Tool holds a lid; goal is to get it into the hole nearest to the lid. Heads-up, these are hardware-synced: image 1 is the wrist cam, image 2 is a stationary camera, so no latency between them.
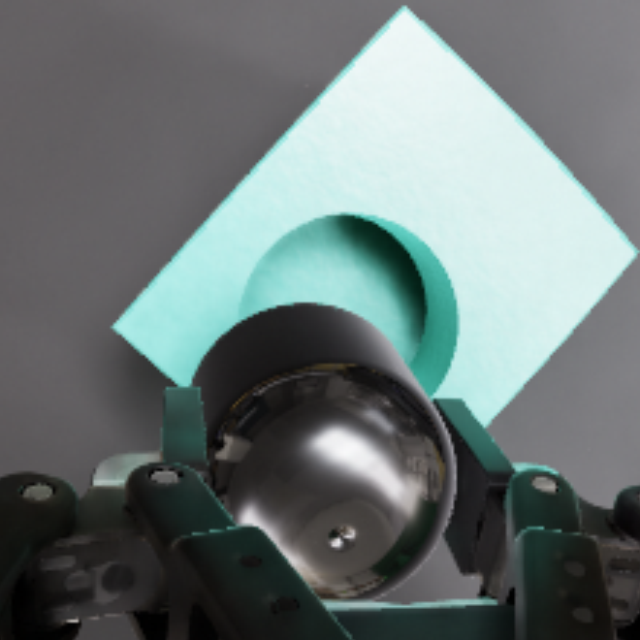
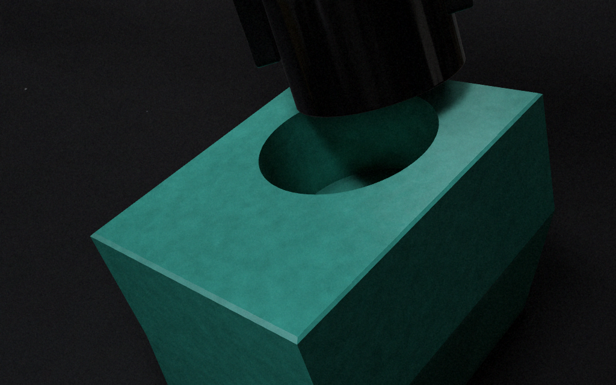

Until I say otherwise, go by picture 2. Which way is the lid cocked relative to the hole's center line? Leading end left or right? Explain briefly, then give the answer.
Leading end at (378, 80)
20 mm back along its center line: (360, 17)
If it were straight, that would be at (364, 20)
The difference has a component of 2.1 px left
At about 3.46 px/mm, that's 2.1 / 3.46 = 0.6 mm
Its rear end leans asin(0.6 / 20) = 2° that way, so its leading end points right
Answer: right

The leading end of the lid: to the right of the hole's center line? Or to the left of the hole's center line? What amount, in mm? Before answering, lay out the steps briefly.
Leading end at (378, 80), hole at (346, 137)
Gap along the axis ≈ 5.9 mm
Pushed straight in, it lands at (383, 97)
Its miss has a component of 45.5 px right
Scale that way ≈ 3.36 px/mm
Offset = 45.5 / 3.36 = 13.5 mm
Answer: 13.5 mm right

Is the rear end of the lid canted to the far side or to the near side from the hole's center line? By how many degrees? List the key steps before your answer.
If it were straight, the lid would be seen about 63° from end-on
It's seen about 74° from end-on
Its rear end leans 74 - 63 = 11° to the far side, so its leading end points to the near side
Answer: 11 degrees to the far side

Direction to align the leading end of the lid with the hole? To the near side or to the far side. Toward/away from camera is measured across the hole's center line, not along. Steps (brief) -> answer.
Picture 2: leading end at (378, 80), hole at (346, 137)
Picture 1: leading end at (299, 411), hole at (350, 327)
Let g be the gap along the axis, d the offset away from picture 2's camera, and s the offset to the right in picture 2
s ≈ 13.6 mm
In picture 2 it looks 13.9 mm out along the axis: 0.86 g + 0.5 d - 0.02 s = 13.9
In picture 1 it looks 22.3 mm across the axis (down is positive): 0.72 d + 0.69 s = 22.3
Solving: g = 6.0 mm, d = 17.9 mm
Answer: near side
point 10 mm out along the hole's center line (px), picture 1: (358, 334)
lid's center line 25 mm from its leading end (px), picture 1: (316, 463)
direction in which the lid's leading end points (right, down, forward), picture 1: [0.03, -0.38, 0.93]
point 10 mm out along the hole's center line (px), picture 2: (338, 108)
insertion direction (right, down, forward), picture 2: [0.27, 0.79, 0.55]
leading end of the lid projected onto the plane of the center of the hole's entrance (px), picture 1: (297, 405)

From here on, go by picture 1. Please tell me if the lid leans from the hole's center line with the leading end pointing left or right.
left

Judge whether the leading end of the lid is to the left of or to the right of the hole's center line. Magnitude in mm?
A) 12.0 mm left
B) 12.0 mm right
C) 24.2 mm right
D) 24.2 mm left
A

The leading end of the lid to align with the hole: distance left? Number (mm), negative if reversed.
-12.0
